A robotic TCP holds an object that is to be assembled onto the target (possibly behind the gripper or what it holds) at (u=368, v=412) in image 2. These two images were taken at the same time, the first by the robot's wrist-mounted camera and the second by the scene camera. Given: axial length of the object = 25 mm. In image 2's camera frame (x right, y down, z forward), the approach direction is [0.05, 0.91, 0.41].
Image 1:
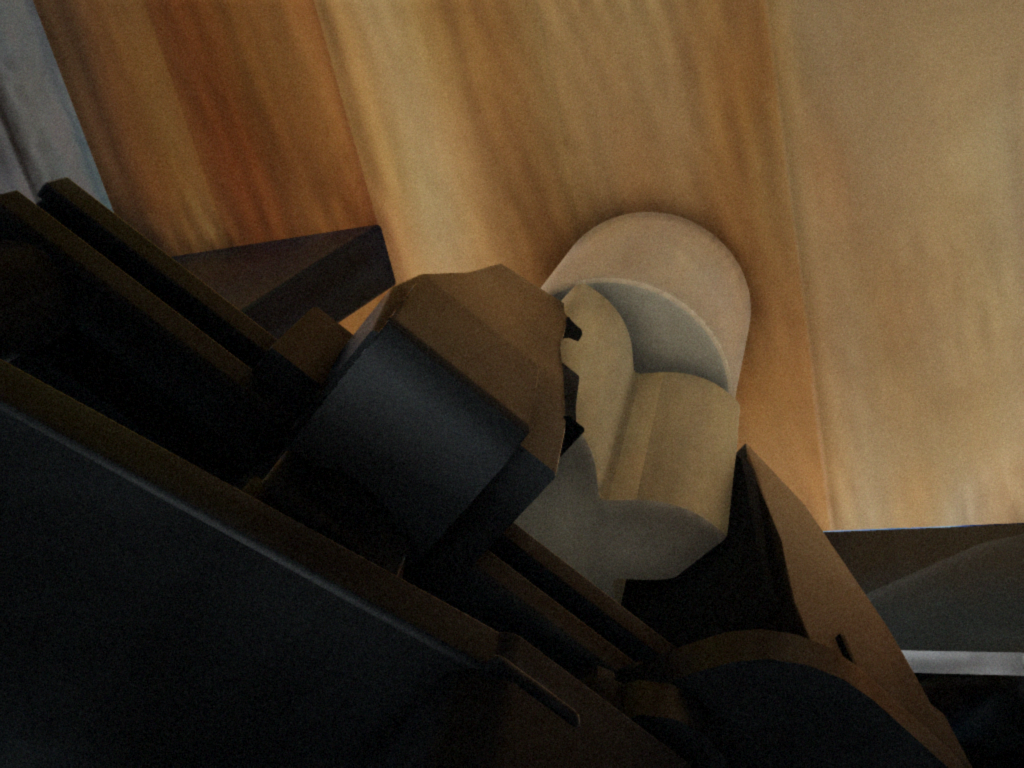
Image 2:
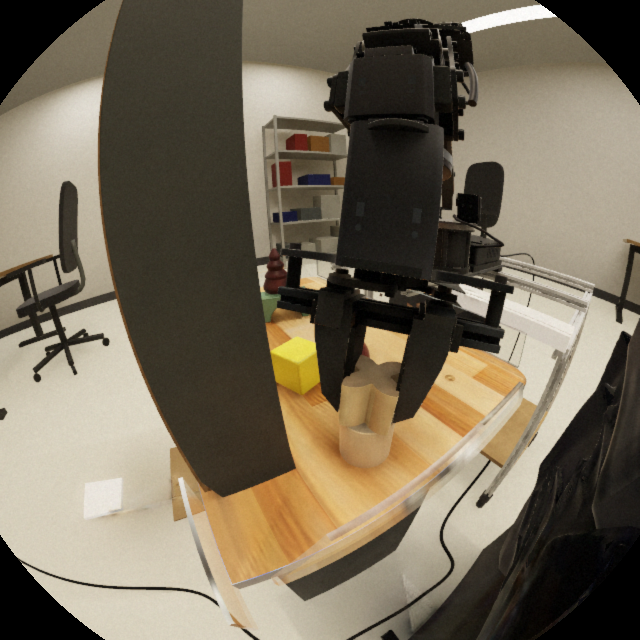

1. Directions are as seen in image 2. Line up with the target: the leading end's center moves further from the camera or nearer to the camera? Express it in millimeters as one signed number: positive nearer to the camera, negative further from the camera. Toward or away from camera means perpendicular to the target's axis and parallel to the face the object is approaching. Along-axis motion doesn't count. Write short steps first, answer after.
Image 2: leading end at (367, 412), target at (368, 412)
Image 1: leading end at (599, 409), target at (611, 392)
Let g be the gap along the axis, d the offset away from image 2's camera, and s the offset to the right in image 2
s ≈ -0.2 mm
In image 2 it looks -0.1 mm out along the axis: 0.72 g + 0.7 d = -0.1
In image 1 it looks 2.5 mm out along the axis: 0.46 g - 0.88 d + 0.12 s = 2.5
Solving: g = 1.8 mm, d = -1.9 mm
=> -1.9
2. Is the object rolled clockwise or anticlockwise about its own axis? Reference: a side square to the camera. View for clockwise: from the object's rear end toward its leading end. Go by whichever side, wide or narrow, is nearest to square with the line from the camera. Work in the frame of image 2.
clockwise
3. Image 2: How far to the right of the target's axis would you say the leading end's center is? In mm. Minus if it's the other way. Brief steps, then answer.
Leading end at (367, 412), target at (368, 412)
Gap along the axis ≈ 1.8 mm
Pushed straight on, it lands at (367, 415)
Its miss has a component of 0.3 px to the left
Scale that way ≈ 1.99 px/mm
Offset = 0.3 / 1.99 = 0.2 mm
=> -0.2
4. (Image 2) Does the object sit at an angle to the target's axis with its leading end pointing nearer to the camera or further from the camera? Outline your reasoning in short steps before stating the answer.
If it were straight, the object would be seen about 46° from end-on
It's seen about 43° from end-on
Its rear end leans 46 - 43 = 3° nearer to the camera, so its leading end points further from the camera
=> further
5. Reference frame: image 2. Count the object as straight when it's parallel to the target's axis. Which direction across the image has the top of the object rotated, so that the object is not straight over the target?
Right
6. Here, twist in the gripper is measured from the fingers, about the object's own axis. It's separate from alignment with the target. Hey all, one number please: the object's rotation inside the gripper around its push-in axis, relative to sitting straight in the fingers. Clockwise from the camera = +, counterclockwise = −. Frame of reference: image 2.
-2°
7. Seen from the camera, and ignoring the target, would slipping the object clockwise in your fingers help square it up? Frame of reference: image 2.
Yes
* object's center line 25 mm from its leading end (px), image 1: (559, 538)
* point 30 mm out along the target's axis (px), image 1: (549, 526)
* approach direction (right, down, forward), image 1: [0.28, -0.42, 0.87]
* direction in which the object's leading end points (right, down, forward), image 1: [0.23, -0.49, 0.84]
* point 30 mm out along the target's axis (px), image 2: (371, 363)
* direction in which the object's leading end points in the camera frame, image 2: [-0.02, 0.89, 0.46]
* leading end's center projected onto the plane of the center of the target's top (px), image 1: (602, 402)
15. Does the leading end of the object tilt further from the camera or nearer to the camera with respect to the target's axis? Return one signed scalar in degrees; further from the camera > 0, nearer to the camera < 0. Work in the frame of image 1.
-3
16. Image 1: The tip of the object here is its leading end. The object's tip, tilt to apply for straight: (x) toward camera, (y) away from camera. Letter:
y
